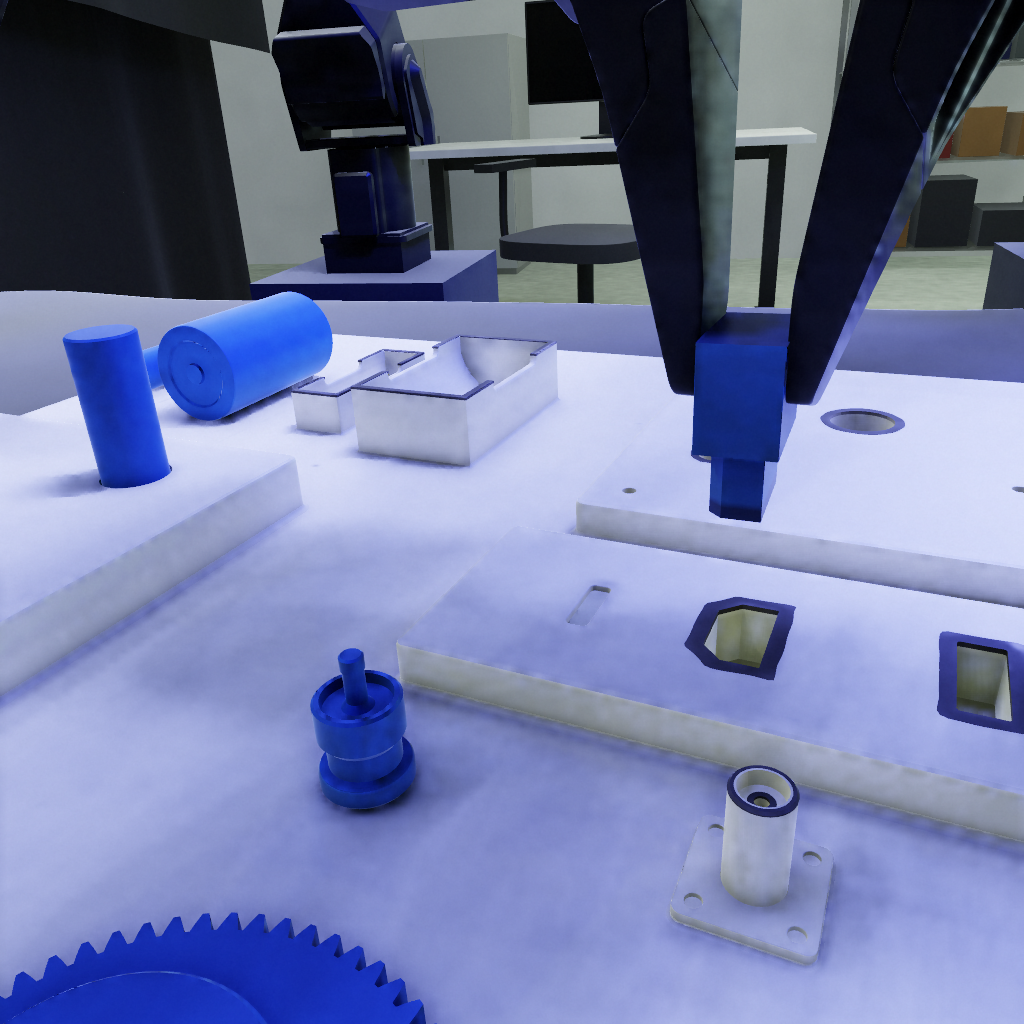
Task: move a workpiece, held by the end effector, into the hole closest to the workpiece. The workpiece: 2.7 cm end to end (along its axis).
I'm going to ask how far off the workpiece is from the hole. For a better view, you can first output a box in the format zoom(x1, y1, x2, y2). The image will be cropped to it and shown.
zoom(400, 190, 960, 750)
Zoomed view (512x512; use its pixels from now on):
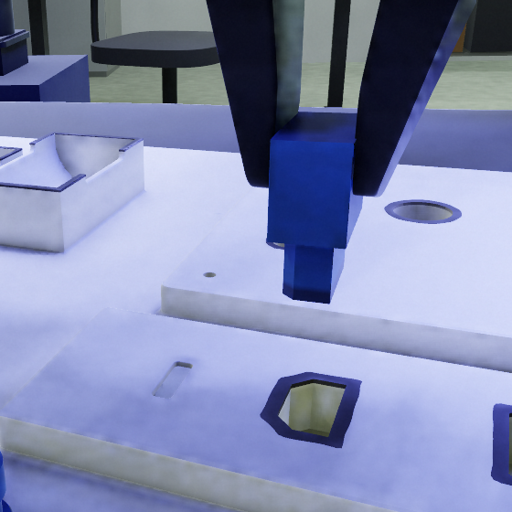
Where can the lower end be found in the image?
(313, 281)
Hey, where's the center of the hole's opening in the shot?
(310, 404)
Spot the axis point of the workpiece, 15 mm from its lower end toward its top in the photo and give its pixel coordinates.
(318, 197)
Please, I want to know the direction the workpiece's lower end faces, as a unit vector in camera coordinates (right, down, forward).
[0.05, 0.91, 0.41]
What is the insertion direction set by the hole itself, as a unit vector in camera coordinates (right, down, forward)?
[0.05, 0.90, 0.42]
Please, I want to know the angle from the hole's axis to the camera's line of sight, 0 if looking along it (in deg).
57
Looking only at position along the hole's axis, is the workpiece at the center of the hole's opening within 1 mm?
No
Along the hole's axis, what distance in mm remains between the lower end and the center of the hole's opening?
26 mm
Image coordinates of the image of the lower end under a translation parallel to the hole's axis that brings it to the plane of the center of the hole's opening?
(303, 411)
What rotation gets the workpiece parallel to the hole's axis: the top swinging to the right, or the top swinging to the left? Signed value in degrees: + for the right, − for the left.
1
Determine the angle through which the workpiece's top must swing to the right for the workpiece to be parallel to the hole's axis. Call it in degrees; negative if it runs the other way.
1
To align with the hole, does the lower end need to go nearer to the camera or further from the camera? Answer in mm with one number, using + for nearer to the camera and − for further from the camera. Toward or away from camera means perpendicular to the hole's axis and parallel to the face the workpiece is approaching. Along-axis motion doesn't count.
-3
